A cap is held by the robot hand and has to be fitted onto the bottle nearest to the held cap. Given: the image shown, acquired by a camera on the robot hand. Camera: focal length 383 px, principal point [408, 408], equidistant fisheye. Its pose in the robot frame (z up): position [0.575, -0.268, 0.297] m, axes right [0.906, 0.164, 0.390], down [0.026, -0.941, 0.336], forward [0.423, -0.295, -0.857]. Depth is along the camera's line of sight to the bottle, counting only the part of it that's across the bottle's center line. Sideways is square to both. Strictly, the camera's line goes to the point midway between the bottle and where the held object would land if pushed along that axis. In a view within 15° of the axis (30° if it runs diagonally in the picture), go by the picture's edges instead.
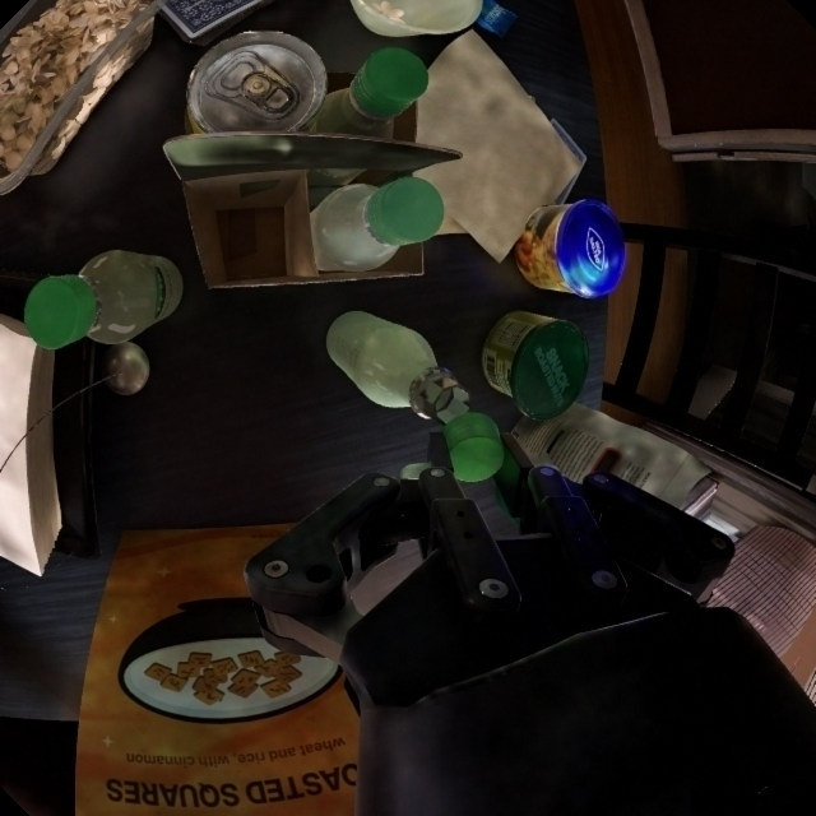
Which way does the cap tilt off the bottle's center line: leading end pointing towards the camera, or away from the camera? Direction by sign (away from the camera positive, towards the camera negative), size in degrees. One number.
10
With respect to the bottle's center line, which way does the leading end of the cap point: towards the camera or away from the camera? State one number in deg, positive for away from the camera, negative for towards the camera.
10
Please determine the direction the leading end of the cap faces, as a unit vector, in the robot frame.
[0.32, 0.24, -0.92]
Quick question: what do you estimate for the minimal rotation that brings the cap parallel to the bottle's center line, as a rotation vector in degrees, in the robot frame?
[-14, 19, 0]
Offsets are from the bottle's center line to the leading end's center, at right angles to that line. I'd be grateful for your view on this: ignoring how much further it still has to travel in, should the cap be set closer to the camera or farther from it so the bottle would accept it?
closer
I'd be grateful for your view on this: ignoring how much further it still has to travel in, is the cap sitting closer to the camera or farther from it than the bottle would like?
farther
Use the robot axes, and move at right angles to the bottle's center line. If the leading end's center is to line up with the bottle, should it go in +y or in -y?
+y
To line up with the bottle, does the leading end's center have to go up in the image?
Yes
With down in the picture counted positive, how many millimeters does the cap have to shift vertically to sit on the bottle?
-6 mm
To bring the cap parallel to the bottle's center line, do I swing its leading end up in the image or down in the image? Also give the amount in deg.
Down, 21 degrees
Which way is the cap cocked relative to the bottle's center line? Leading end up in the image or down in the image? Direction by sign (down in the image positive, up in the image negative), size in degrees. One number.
-21
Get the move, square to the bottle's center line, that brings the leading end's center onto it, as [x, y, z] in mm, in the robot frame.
[-7.9, 11.4, 0.0]
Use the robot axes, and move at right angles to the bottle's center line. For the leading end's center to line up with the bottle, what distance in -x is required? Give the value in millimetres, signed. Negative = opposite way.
8
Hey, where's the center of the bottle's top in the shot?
[453, 406]
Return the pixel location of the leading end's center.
[468, 434]
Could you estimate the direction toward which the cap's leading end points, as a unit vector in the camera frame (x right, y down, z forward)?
[-0.03, -0.53, 0.85]
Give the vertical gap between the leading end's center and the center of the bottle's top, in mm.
5 mm
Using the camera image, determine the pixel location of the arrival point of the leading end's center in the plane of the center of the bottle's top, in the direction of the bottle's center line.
[462, 430]
